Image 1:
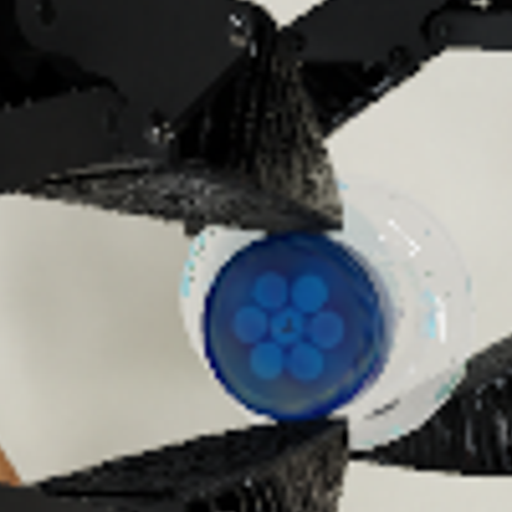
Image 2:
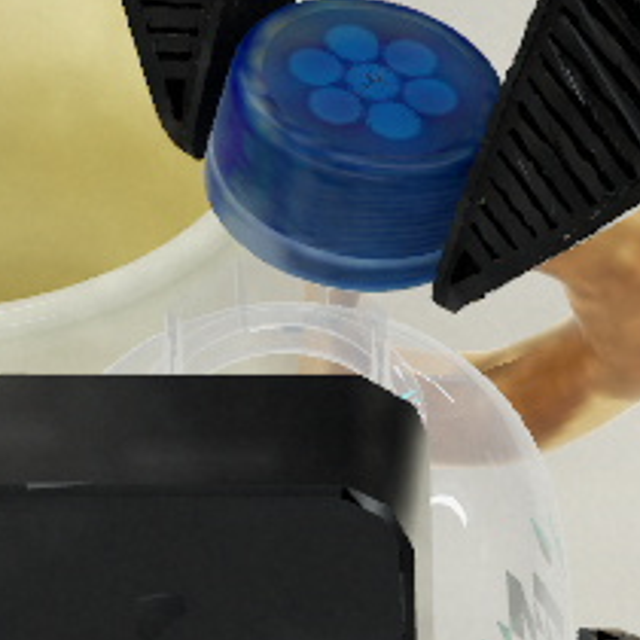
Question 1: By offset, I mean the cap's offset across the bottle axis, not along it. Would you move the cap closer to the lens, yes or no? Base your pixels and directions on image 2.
Yes

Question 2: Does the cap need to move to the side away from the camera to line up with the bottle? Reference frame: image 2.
No

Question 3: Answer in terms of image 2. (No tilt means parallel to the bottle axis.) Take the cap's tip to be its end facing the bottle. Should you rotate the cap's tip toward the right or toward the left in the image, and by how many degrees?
Toward the right, 13.4°

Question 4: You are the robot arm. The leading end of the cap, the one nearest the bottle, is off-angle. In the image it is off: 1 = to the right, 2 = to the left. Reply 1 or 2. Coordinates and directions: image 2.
2

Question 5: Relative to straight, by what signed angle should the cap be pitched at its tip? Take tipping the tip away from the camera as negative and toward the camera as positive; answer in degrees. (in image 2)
-12.1°

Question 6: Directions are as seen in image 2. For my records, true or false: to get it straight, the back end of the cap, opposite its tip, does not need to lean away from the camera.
True

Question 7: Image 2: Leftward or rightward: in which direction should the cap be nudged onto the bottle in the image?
Leftward
